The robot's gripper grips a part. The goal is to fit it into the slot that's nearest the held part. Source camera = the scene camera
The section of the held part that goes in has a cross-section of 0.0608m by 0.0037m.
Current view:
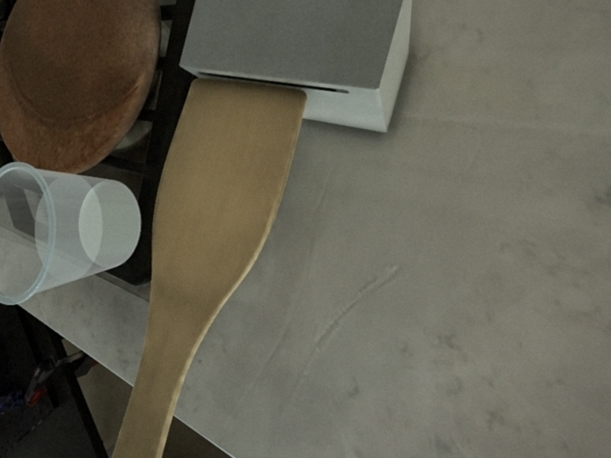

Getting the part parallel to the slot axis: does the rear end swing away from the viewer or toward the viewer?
Away
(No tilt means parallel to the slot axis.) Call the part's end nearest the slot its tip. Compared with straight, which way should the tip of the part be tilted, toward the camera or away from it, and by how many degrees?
Toward the camera, 4°
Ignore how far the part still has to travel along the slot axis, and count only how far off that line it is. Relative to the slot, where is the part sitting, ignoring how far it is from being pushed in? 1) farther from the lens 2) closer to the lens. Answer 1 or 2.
1
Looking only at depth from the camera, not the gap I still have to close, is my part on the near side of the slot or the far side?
It's on the far side.
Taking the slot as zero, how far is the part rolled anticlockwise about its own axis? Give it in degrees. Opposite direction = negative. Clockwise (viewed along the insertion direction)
1
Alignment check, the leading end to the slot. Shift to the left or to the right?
Right
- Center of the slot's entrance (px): (264, 81)
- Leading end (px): (246, 82)
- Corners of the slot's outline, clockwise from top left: (204, 72), (335, 88), (337, 92), (209, 75)
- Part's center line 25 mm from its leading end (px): (231, 134)
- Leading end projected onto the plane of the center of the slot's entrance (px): (246, 81)
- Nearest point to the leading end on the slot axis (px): (264, 82)
